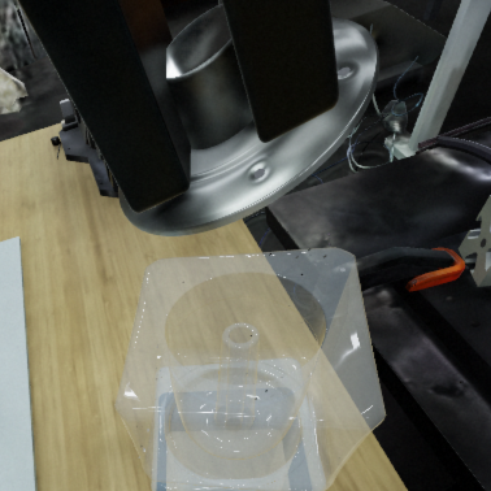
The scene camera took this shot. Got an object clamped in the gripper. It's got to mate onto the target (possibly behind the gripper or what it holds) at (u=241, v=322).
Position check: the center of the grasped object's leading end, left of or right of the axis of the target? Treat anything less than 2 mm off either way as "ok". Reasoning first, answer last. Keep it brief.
Leading end at (228, 132), target at (241, 322)
Gap along the axis ≈ 34.5 mm
Pushed straight on, it lands at (223, 332)
Its miss has a component of 18.3 px left
Scale that way ≈ 5.15 px/mm
Offset = 18.3 / 5.15 = 3.6 mm
So: left
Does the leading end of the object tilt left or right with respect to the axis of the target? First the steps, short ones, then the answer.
Leading end at (228, 132)
10 mm back along its center line: (199, 41)
If it were straight, that would be at (231, 20)
The difference has a component of 31.7 px left
At about 10.03 px/mm, that's 31.7 / 10.03 = 3.2 mm
Its top leans asin(3.2 / 10) = 19° that way, so its leading end points right
So: right
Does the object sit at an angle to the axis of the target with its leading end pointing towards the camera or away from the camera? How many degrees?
away, 10°
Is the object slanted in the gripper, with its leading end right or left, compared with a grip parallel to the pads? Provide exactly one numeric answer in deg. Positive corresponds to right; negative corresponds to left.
0
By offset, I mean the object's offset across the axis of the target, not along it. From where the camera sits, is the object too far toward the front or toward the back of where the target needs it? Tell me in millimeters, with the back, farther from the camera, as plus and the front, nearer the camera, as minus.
-2.7 mm
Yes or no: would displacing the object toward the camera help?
No
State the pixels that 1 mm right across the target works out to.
5.2
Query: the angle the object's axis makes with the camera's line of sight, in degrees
60°
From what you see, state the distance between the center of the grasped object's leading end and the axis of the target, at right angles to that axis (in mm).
4.5 mm
